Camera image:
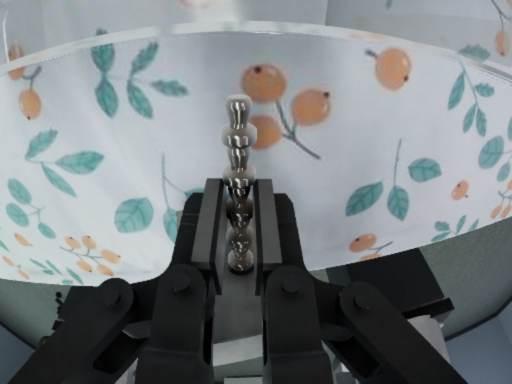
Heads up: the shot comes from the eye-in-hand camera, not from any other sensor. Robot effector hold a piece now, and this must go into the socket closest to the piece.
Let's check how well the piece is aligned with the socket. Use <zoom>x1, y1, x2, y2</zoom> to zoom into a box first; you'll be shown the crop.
<zoom>170, 170, 280, 280</zoom>
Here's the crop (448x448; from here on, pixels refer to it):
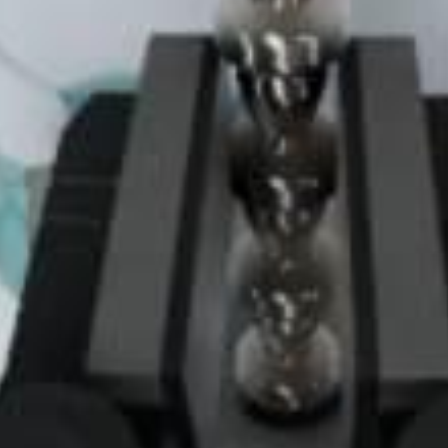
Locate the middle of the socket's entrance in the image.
(289, 382)
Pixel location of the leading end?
(288, 377)
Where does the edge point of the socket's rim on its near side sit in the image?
(291, 430)
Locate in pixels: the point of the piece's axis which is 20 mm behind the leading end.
(285, 261)
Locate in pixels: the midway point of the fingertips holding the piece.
(283, 159)
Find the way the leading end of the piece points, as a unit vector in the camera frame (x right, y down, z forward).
[-0.03, 0.81, 0.59]
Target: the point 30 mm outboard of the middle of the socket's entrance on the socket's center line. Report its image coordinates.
(285, 201)
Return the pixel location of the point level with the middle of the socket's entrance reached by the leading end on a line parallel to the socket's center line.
(289, 392)
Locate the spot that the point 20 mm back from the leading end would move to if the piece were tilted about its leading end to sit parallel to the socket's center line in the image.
(285, 259)
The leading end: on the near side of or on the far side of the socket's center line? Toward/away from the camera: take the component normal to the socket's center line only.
Near side
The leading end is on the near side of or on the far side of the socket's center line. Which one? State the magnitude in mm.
Near side, 1.5 mm
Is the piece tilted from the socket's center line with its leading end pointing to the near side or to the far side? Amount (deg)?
Far side, 1 degree
